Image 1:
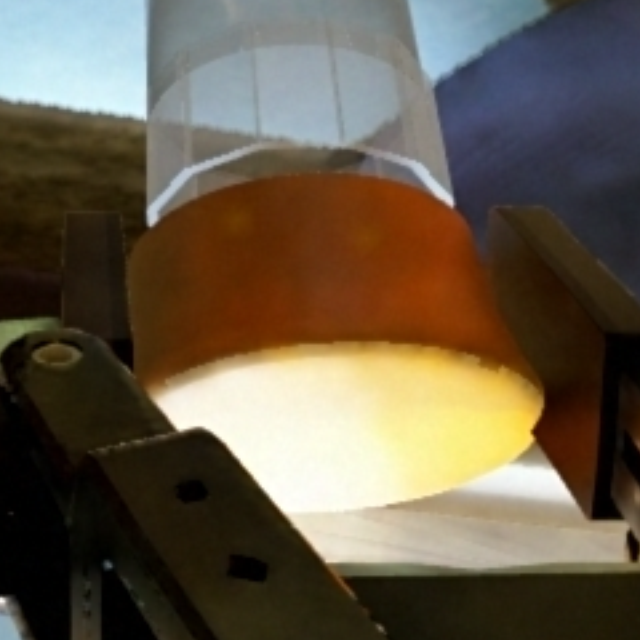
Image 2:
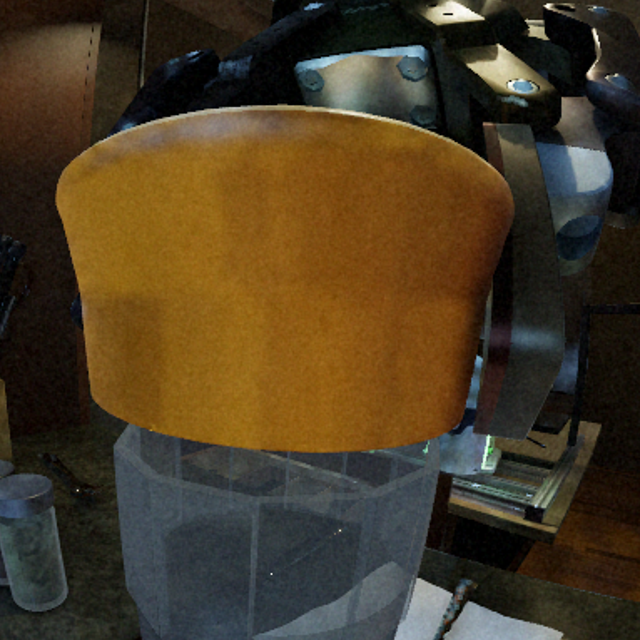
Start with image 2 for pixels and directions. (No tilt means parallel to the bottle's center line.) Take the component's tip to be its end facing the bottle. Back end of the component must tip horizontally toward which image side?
Left
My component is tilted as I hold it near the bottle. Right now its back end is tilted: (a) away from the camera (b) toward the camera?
b
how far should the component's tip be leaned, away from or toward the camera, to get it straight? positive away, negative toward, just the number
-2.2°
